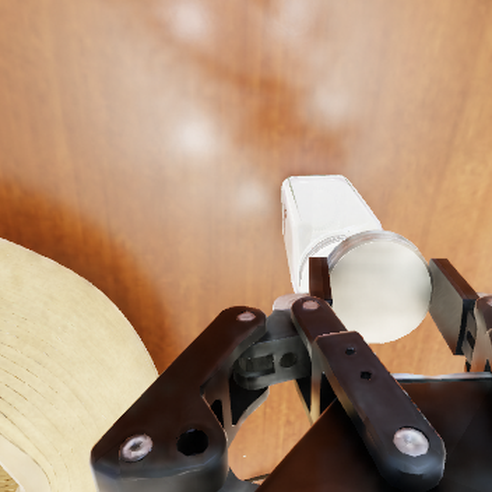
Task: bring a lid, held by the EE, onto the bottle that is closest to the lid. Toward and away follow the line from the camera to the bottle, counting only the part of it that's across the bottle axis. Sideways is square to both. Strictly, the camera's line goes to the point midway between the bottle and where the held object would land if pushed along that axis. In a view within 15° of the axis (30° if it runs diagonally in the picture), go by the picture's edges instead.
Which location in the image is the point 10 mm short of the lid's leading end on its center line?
[378, 291]
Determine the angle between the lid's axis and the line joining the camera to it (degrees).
21 degrees
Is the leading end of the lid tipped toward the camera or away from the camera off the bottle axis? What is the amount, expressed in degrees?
away, 12 degrees
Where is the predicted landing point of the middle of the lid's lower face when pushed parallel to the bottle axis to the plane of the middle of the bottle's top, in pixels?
[370, 276]
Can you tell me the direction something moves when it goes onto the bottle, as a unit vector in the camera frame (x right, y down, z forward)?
[-0.13, -0.42, 0.90]
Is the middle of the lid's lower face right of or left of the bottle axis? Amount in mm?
right, 10.1 mm
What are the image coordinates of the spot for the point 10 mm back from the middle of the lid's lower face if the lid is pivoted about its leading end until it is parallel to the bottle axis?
[380, 295]
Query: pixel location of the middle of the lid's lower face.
[373, 283]
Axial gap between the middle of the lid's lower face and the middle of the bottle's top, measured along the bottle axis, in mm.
5.5 mm
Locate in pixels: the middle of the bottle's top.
[348, 287]
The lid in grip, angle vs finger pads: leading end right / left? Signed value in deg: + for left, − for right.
0
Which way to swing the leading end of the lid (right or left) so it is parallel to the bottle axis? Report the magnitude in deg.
0 degrees
